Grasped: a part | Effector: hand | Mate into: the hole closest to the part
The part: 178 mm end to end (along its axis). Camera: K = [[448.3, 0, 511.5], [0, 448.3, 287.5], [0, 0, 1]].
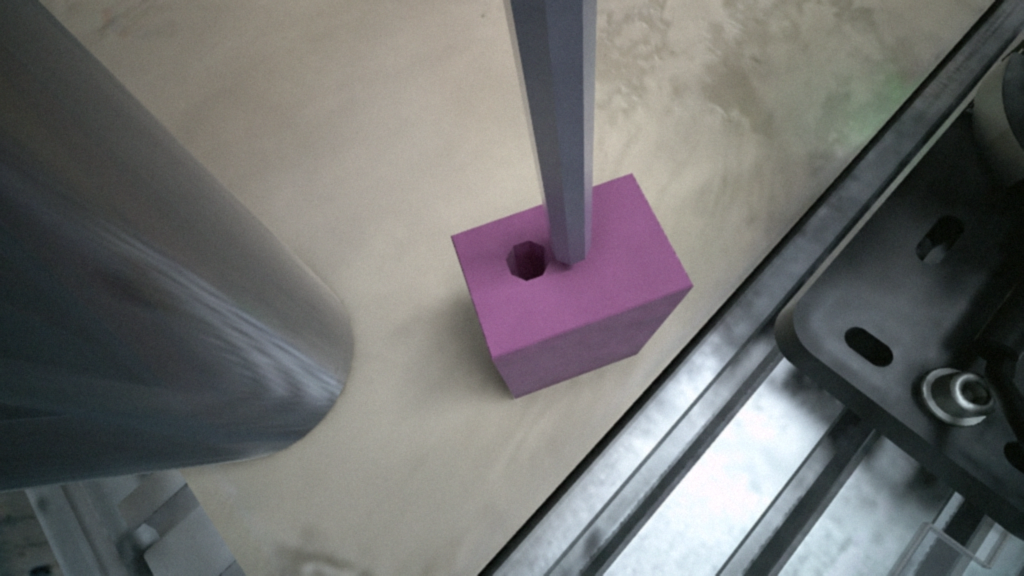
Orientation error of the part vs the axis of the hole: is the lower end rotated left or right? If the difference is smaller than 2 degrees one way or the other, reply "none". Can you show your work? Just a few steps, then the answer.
Lower end at [570, 247]
30 mm back along its center line: [562, 150]
If it were straight, that would be at [581, 137]
The difference has a component of 19.4 px left
At about 8.51 px/mm, that's 19.4 / 8.51 = 2.3 mm
Its rear end leans asin(2.3 / 30) = 4° that way, so its lower end points right
Final answer: Right
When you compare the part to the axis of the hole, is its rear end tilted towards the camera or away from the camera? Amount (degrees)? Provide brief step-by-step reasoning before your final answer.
If it were straight, the part would be seen about 26° from end-on
It's seen about 23° from end-on
Its rear end leans 26 - 23 = 3° towards the camera, so its lower end points away from the camera
Final answer: Towards, 3 degrees
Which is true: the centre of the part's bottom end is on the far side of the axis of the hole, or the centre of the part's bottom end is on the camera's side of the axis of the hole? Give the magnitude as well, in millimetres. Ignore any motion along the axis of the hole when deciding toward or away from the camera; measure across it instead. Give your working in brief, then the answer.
Lower end at [570, 247], hole at [527, 260]
Gap along the axis ≈ 3.0 mm
Pushed straight in, it lands at [570, 254]
Its miss has a component of 4.9 px away from the camera
Scale that way ≈ 4.86 px/mm
Offset = 4.9 / 4.86 = 1.0 mm
Final answer: Far side, 1.0 mm
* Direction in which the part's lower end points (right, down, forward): [0.16, 0.30, 0.94]
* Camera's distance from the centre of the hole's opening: 8.5 cm
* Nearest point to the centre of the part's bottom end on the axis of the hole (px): [526, 253]
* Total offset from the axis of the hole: 8.0 mm
